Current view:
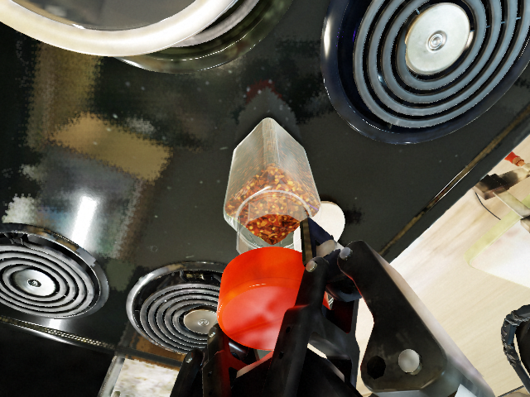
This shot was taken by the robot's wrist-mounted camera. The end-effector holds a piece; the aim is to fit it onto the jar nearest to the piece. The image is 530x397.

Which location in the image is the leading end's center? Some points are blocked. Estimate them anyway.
[272, 284]

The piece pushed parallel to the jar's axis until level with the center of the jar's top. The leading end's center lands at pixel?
[270, 243]

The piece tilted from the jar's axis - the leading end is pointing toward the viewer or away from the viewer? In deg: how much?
0°

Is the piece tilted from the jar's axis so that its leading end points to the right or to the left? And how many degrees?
right, 1°

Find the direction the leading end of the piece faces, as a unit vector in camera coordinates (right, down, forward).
[0.01, -0.56, 0.83]

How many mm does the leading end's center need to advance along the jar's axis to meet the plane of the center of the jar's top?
33 mm

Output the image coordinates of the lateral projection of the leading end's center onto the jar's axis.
[277, 284]

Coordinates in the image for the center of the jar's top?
[274, 243]
